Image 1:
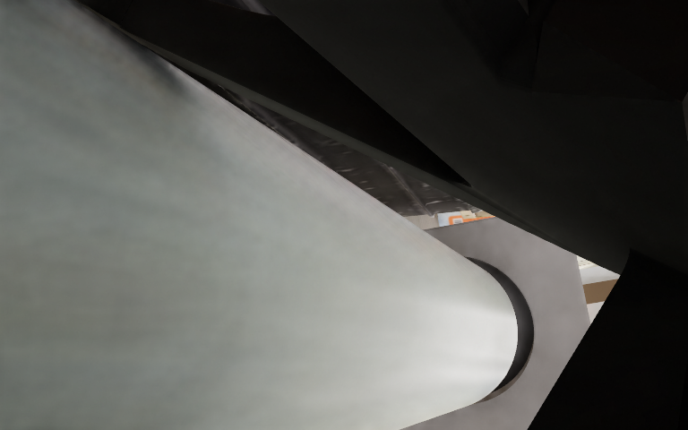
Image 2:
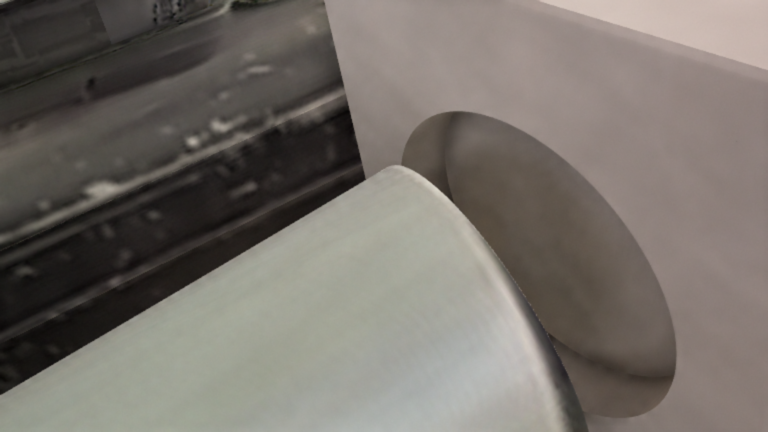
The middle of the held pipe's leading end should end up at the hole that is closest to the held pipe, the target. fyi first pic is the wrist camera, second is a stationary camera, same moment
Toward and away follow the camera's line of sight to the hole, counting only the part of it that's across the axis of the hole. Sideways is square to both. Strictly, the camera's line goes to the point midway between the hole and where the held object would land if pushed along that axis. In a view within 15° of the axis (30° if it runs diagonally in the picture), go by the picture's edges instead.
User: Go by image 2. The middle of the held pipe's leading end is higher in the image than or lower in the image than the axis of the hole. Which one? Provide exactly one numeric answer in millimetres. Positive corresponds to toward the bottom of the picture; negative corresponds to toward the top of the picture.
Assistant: 2.0

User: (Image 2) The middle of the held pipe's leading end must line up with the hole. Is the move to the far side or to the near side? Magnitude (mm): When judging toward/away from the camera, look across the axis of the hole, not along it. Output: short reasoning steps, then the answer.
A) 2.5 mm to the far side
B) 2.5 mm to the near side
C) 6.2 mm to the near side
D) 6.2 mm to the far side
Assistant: Leading end at (477, 318), hole at (519, 271)
Gap along the axis ≈ 11.5 mm
Pushed straight in, it lands at (514, 287)
Its miss has a component of 14.3 px to the far side
Scale that way ≈ 2.29 px/mm
Offset = 14.3 / 2.29 = 6.2 mm
=> C

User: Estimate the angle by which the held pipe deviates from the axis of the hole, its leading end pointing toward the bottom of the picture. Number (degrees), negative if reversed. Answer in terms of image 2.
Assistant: 6

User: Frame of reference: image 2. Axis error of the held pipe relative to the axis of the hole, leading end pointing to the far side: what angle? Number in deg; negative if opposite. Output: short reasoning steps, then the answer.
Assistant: If it were straight, the held pipe would be seen about 65° from end-on
It's seen about 75° from end-on
Its back end leans 75 - 65 = 10° to the far side, so its leading end points to the near side
=> -10

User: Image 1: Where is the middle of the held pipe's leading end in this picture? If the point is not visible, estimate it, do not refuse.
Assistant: (439, 330)

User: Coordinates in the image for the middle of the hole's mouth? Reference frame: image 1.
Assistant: (455, 329)

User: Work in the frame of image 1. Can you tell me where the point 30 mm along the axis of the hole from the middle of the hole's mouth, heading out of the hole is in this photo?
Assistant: (447, 338)

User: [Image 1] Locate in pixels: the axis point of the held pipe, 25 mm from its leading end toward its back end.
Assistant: (424, 328)

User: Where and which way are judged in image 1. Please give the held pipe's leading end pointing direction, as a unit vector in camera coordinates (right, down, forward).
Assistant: [0.42, 0.22, 0.88]

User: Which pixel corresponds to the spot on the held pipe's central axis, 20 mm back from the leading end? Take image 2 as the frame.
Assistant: (398, 369)

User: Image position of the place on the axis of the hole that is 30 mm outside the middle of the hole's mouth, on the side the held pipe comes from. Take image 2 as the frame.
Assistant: (415, 356)

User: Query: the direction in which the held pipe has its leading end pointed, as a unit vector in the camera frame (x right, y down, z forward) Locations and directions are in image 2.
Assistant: [0.83, -0.50, 0.22]

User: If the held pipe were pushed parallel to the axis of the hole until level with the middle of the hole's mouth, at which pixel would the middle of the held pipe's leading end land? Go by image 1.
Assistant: (442, 327)
